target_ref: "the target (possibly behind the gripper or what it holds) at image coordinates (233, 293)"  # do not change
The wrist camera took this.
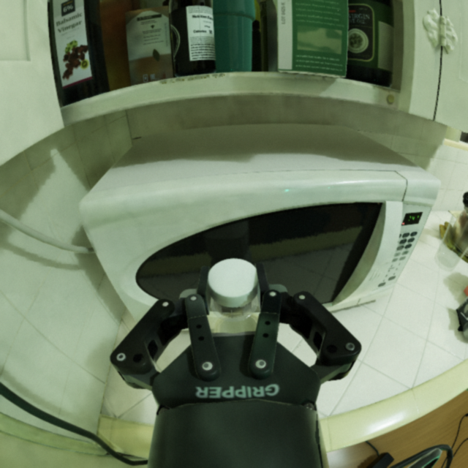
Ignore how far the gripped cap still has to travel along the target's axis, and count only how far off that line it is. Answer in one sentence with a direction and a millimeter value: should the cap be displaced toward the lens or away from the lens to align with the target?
It should be displaced 5 mm toward the lens.
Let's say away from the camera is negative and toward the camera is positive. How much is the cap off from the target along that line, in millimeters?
-5 mm
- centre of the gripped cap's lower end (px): (233, 287)
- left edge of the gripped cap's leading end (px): (208, 288)
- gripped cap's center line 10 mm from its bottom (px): (233, 279)
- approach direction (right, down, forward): [0.05, 0.79, 0.61]
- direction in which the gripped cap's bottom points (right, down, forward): [0.04, 0.79, 0.62]
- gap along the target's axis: 2 mm
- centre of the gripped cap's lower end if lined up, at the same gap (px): (233, 291)
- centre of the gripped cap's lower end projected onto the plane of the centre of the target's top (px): (233, 288)
